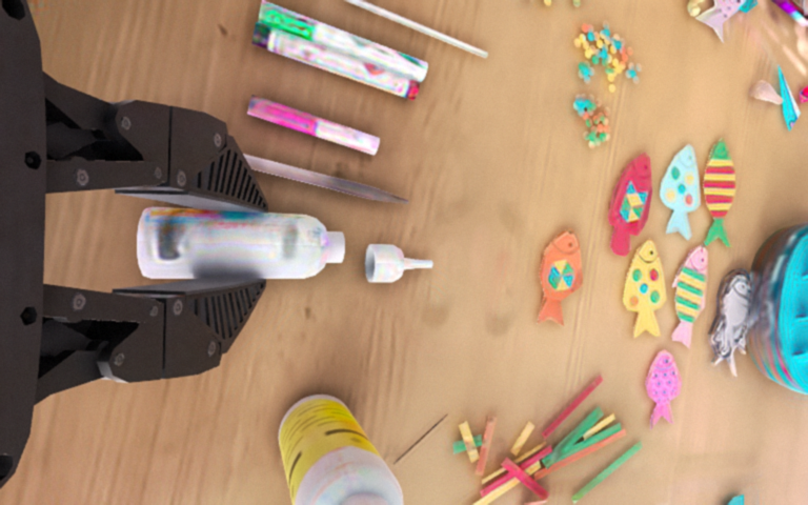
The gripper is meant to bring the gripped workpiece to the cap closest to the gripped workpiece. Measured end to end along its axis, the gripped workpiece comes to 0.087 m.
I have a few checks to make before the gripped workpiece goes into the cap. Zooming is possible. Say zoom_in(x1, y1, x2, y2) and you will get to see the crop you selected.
zoom_in(200, 160, 430, 390)
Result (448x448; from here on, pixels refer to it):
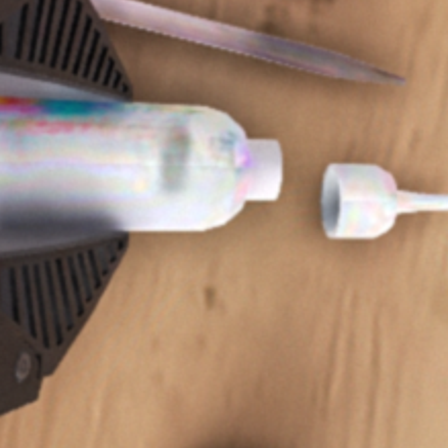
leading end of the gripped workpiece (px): (274, 170)
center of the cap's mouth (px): (331, 200)
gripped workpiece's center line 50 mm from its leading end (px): (66, 165)
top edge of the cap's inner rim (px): (331, 169)
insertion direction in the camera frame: [0.93, 0.02, 0.36]
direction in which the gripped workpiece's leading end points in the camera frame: [0.93, 0.02, 0.37]
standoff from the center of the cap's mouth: 16 mm
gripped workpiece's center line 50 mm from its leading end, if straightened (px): (66, 164)
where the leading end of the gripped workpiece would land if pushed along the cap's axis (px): (333, 171)
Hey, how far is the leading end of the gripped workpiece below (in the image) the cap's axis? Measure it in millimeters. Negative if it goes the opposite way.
-8
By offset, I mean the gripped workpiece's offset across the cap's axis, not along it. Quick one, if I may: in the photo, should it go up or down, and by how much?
Down, 8 mm
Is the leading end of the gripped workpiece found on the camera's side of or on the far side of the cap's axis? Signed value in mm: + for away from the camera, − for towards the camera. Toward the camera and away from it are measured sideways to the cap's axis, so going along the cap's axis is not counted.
-2
